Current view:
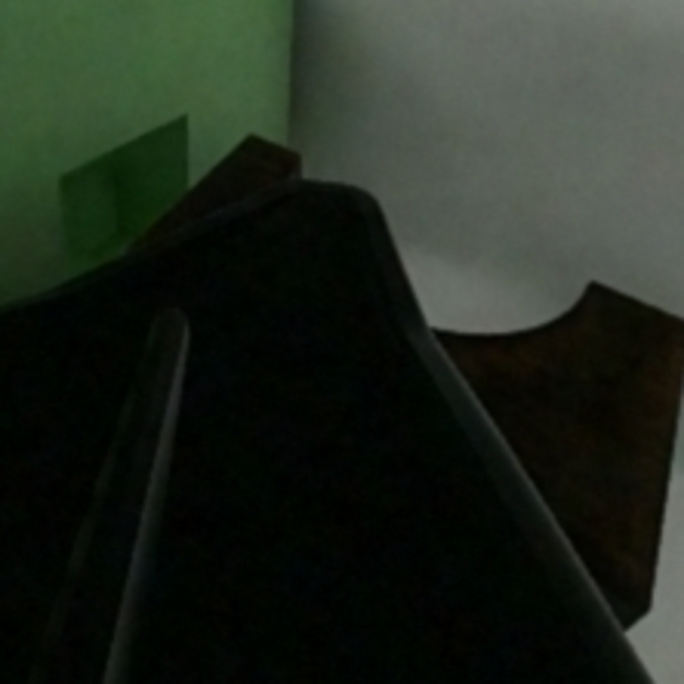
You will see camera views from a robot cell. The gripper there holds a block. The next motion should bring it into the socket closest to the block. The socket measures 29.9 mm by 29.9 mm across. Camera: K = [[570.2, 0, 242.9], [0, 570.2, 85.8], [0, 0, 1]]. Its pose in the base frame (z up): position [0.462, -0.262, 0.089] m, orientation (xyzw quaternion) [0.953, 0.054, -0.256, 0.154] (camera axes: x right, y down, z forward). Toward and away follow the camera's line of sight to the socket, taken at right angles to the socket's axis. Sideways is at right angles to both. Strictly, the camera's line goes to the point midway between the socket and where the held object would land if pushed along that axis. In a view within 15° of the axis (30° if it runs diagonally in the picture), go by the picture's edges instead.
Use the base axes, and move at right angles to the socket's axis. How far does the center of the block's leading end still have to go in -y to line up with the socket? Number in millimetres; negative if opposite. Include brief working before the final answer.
Move down in the image ≈ -0.3 mm, along [0.02, -0.77, 0.64]
Move away from the camera ≈ -3.7 mm, along [0.01, -0.64, -0.77]
y: -0.3 × -0.77 + -3.7 × -0.64 = 2.6 mm
Answer: -2.6
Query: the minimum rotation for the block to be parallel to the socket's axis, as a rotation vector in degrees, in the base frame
[0, 6, 7]
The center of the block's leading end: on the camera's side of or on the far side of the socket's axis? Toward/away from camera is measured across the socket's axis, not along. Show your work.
Leading end at (202, 250), socket at (135, 224)
Gap along the axis ≈ 11.2 mm
Pushed straight in, it lands at (147, 230)
Its miss has a component of 12.7 px away from the camera
Scale that way ≈ 3.41 px/mm
Offset = 12.7 / 3.41 = 3.7 mm
Answer: far side
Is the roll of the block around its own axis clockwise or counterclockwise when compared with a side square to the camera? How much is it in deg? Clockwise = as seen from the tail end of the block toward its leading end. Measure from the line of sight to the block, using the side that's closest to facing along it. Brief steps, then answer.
Across its leading end, its midline runs from (136, 320) to (256, 193)
Square to the camera, that would run from (153, 337) to (247, 171)
So it's rolled about 28° clockwise
Answer: clockwise, 28°
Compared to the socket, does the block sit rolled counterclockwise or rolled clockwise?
counterclockwise
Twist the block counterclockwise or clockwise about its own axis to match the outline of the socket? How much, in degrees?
clockwise, 18°
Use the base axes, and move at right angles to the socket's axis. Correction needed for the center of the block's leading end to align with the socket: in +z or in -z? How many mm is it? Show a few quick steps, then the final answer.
Move down in the image ≈ -0.3 mm, along [0.02, -0.77, 0.64]
Move away from the camera ≈ -3.7 mm, along [0.01, -0.64, -0.77]
z: -0.3 × 0.64 + -3.7 × -0.77 = 2.7 mm
Answer: +z, 2.7 mm
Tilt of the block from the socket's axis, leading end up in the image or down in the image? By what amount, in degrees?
up, 9°
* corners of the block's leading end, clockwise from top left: (115, 255), (250, 130), (260, 247), (153, 372)
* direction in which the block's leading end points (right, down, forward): [-0.80, -0.30, 0.52]
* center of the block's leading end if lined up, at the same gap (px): (192, 244)
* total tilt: 9°
